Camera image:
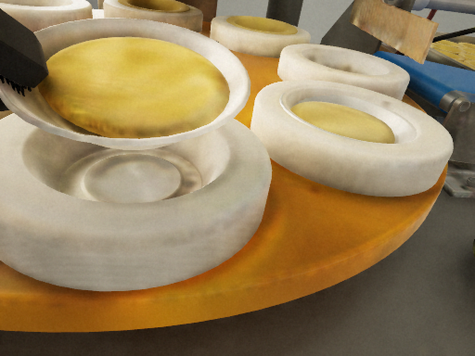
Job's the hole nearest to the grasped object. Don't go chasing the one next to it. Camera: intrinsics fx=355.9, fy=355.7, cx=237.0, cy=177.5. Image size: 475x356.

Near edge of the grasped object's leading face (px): x=136, y=153
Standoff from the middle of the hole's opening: 15.3 mm
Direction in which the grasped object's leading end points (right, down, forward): [-0.15, 0.70, 0.69]
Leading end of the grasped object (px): x=135, y=106
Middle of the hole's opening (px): x=132, y=143
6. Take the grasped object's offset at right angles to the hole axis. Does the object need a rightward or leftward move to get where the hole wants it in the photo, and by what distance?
Leftward, 1.0 mm
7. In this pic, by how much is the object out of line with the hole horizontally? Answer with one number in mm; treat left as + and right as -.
-1.0 mm
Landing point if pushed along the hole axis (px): x=135, y=145
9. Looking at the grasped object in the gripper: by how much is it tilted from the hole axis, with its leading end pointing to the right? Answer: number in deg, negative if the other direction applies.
+2
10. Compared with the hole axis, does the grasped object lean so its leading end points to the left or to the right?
Right
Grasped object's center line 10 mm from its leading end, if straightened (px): x=135, y=77
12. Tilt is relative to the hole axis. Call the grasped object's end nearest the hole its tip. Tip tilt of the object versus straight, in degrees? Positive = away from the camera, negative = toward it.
+10°
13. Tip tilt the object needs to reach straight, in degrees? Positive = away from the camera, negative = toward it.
-10°
